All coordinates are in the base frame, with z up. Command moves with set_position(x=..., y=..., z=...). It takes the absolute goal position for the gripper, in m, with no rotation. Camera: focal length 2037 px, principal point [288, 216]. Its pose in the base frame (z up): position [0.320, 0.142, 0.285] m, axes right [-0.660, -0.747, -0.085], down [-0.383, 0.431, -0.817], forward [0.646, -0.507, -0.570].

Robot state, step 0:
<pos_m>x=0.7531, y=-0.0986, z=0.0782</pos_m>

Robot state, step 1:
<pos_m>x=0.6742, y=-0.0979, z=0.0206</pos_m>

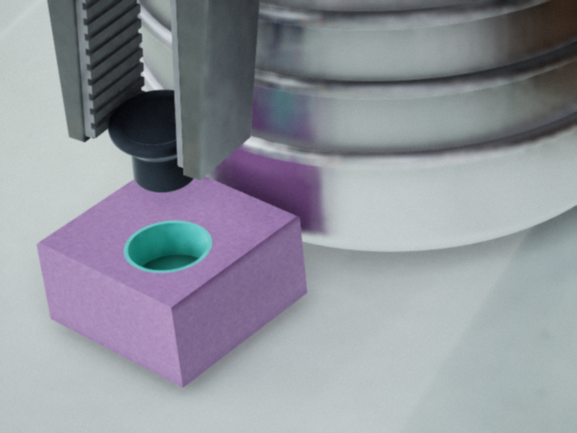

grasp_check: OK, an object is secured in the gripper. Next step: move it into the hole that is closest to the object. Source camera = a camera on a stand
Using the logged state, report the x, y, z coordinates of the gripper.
x=0.6742, y=-0.0979, z=0.0206

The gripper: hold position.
set_position(x=0.6742, y=-0.0979, z=0.0206)
